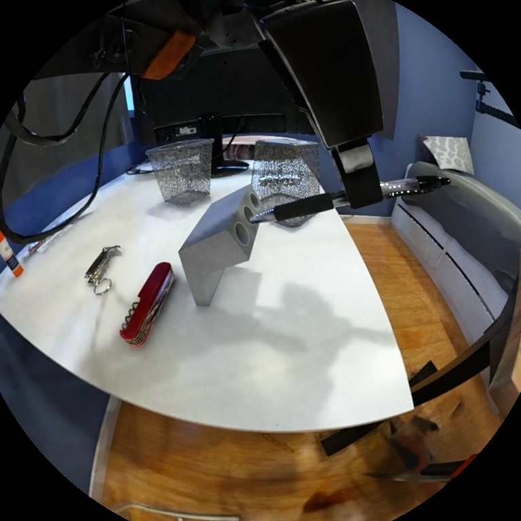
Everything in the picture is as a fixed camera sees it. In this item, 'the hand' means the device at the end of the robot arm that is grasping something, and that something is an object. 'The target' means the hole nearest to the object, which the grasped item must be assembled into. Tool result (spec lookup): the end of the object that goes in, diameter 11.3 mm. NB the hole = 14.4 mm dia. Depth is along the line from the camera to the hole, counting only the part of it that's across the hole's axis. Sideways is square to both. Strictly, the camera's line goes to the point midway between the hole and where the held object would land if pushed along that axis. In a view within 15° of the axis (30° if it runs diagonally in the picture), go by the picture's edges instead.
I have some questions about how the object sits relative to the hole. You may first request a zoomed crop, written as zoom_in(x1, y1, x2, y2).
zoom_in(220, 170, 320, 270)
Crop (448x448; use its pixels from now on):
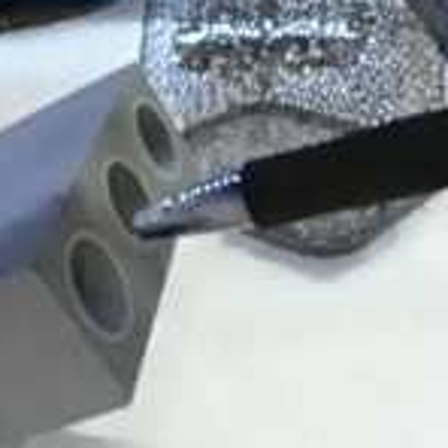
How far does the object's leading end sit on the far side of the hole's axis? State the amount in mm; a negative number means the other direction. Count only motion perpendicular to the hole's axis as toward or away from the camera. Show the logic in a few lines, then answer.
Leading end at (139, 227), hole at (132, 202)
Gap along the axis ≈ 0.8 mm
Pushed straight in, it lands at (135, 229)
Its miss has a component of 7.3 px closer to the camera
Scale that way ≈ 2.6 px/mm
Offset = 7.3 / 2.6 = 2.8 mm
So: -2.8
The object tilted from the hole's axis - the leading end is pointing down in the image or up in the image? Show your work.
Leading end at (139, 227)
30 mm back along its center line: (320, 179)
If it were straight, that would be at (312, 158)
The difference has a component of 23.1 px down in the image
At about 6.8 px/mm, that's 23.1 / 6.8 = 3.4 mm
Its tail end leans asin(3.4 / 30) = 7° that way, so its leading end points up in the image
So: Up
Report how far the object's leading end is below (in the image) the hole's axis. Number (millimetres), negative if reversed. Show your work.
Leading end at (139, 227), hole at (132, 202)
Gap along the axis ≈ 0.8 mm
Pushed straight in, it lands at (135, 229)
Its miss has a component of 25.9 px down in the image
Scale that way ≈ 6.24 px/mm
Offset = 25.9 / 6.24 = 4.2 mm
So: 4.2
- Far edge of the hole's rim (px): (148, 196)
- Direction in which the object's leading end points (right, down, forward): [-0.91, 0.17, 0.38]
